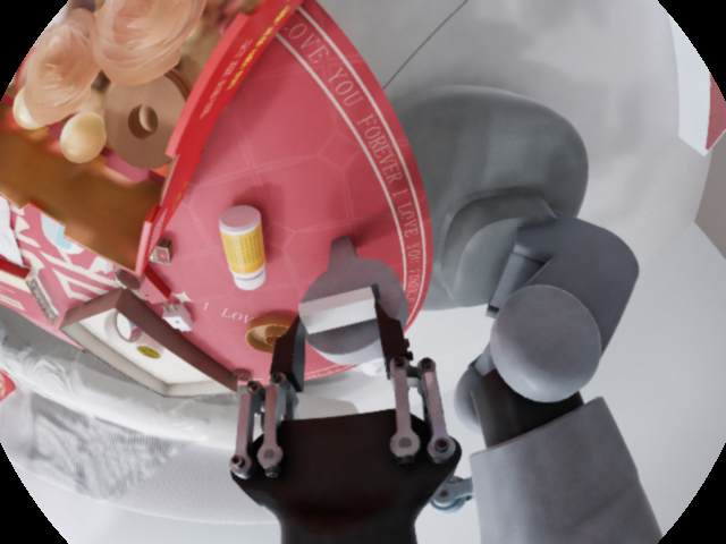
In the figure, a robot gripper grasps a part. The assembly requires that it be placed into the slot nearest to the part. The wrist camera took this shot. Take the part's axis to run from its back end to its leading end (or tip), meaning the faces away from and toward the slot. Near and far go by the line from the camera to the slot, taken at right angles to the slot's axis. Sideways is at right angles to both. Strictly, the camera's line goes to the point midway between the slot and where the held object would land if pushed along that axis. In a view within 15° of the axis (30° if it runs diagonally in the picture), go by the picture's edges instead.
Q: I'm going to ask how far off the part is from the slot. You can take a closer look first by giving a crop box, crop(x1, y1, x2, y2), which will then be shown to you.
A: crop(280, 260, 430, 410)
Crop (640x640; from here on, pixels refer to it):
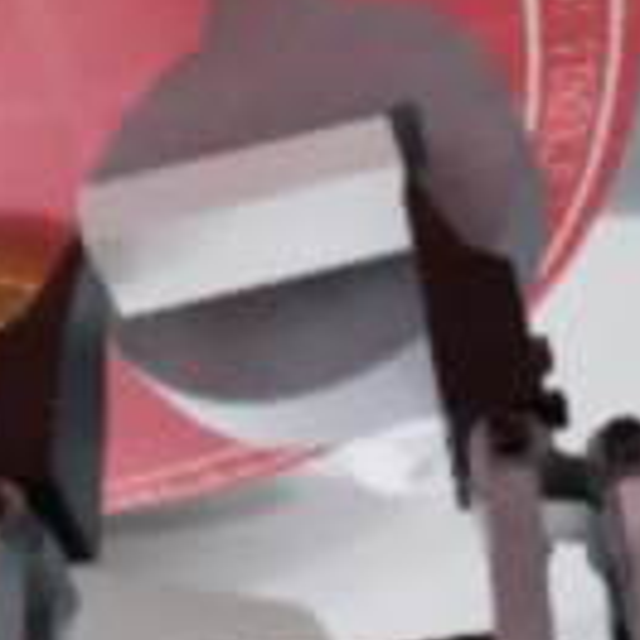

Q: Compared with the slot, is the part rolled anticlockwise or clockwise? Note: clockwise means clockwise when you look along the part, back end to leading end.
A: anticlockwise

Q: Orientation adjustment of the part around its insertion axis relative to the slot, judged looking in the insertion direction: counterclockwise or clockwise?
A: clockwise

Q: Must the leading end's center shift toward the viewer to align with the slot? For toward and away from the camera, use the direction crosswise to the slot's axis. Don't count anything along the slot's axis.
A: no

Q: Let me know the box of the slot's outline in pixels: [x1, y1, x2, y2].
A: [150, 99, 430, 254]

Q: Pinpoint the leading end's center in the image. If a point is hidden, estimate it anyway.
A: (262, 258)

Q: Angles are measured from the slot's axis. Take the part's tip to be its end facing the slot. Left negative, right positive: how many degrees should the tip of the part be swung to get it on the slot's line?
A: 14°

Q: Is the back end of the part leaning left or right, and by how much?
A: Right, 14°

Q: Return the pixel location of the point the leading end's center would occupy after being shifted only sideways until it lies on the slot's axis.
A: (267, 159)

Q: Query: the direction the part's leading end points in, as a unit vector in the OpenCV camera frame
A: [0.12, 0.69, 0.71]

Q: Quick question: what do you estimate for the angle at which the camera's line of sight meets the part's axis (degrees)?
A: 36°

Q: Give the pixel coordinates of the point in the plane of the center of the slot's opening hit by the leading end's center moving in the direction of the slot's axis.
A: (278, 275)

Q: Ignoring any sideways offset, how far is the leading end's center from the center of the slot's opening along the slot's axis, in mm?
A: 6.5 mm

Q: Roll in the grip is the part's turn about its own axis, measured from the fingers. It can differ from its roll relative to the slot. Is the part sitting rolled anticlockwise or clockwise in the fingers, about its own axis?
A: anticlockwise

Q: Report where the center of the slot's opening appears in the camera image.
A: (282, 178)
